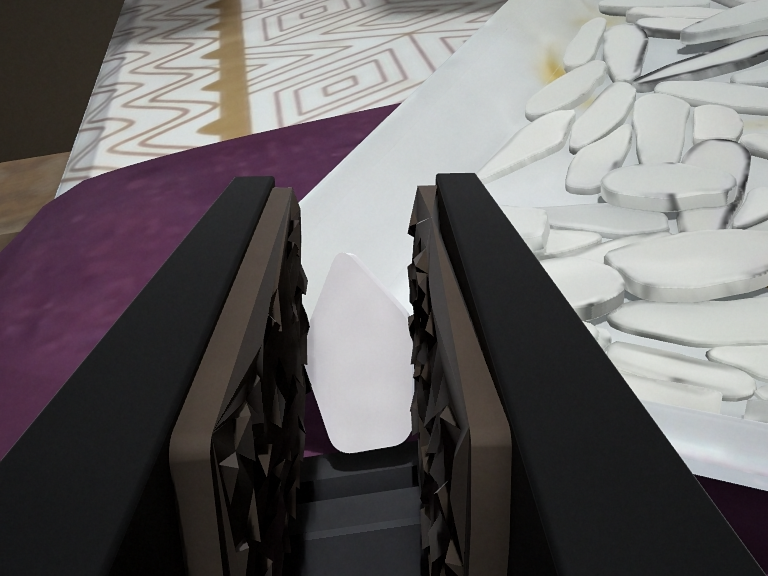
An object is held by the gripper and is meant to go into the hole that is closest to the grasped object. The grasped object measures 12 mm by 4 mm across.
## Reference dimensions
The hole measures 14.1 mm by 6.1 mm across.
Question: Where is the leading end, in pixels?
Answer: x=375, y=446
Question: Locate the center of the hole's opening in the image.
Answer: x=351, y=485
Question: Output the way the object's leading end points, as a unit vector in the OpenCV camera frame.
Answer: [0.14, 0.99, 0.00]
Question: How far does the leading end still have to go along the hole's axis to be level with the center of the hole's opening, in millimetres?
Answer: 2.5 mm
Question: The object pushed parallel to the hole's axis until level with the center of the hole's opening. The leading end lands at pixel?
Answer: x=378, y=468
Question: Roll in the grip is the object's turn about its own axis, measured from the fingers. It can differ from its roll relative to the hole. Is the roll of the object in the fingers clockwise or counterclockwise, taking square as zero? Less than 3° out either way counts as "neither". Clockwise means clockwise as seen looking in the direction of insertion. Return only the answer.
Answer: Clockwise
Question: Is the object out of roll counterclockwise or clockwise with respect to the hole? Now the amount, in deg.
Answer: Clockwise, 7.8°
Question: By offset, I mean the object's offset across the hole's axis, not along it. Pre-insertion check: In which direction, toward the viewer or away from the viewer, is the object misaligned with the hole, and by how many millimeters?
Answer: Away from the viewer, 3.5 mm
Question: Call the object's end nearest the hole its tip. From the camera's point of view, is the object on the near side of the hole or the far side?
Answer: The far side.
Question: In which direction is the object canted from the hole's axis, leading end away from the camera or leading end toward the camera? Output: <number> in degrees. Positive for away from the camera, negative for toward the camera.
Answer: -6.5
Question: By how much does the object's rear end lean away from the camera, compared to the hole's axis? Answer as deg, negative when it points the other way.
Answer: 6.5
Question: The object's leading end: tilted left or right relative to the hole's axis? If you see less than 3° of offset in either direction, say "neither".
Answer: neither
